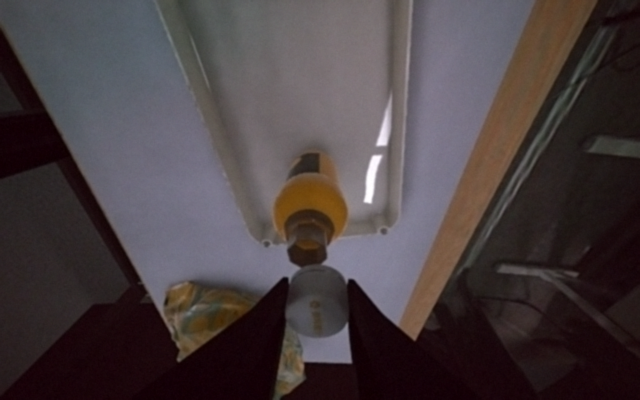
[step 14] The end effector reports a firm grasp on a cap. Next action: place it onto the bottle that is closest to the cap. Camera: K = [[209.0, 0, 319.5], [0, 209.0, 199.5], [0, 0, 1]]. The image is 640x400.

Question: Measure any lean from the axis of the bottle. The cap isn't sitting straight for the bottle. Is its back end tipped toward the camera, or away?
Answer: Toward

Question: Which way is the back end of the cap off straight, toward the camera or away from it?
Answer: Toward the camera, by 5°.

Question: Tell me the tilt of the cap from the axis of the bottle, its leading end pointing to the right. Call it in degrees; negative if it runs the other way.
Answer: 1

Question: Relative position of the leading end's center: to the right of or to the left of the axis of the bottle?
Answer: right

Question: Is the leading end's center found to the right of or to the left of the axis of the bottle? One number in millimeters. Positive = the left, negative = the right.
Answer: -7

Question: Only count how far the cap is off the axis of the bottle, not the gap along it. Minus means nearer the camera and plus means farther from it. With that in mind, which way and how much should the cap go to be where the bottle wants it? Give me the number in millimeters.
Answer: -4 mm

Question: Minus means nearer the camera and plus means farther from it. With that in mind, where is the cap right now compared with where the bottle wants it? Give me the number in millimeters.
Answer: +4 mm
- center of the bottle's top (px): (307, 254)
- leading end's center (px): (318, 286)
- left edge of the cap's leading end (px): (289, 284)
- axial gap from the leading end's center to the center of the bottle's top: 20 mm
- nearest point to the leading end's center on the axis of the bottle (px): (305, 281)
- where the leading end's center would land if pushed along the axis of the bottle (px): (318, 259)
